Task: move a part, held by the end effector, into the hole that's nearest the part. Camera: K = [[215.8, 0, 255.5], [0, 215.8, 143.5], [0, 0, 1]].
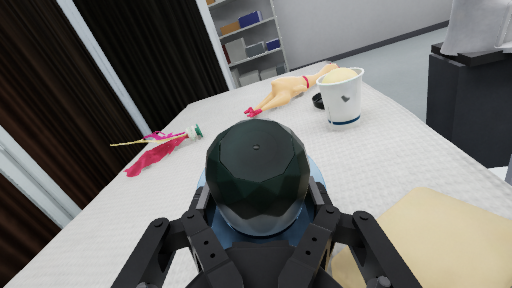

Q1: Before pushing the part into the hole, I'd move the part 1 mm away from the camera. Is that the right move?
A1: Not yet. That move goes the wrong way. Tilt the part's back end 5.9° towards the camera, pivoting on its leading end. Move the part 1 mm towards the camera. Then push it straight in.
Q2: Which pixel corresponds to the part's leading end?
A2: x=259, y=188
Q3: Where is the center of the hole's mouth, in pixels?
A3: x=260, y=192
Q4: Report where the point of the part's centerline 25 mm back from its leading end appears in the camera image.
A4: x=258, y=176
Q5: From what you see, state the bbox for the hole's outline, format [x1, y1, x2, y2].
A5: [218, 154, 303, 239]
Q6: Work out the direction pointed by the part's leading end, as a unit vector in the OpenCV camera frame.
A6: [0.05, 0.55, 0.83]
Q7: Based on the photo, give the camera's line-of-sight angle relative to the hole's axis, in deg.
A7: 15.1
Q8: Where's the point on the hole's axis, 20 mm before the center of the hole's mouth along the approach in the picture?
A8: x=259, y=186
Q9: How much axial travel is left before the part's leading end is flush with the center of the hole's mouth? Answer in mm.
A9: Hard to tell at this size: roughly 7 to 28 mm. A closer look would settle it.
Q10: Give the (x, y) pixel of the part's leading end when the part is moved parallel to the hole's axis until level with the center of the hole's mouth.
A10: x=260, y=191
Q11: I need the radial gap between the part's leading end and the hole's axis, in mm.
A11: 1
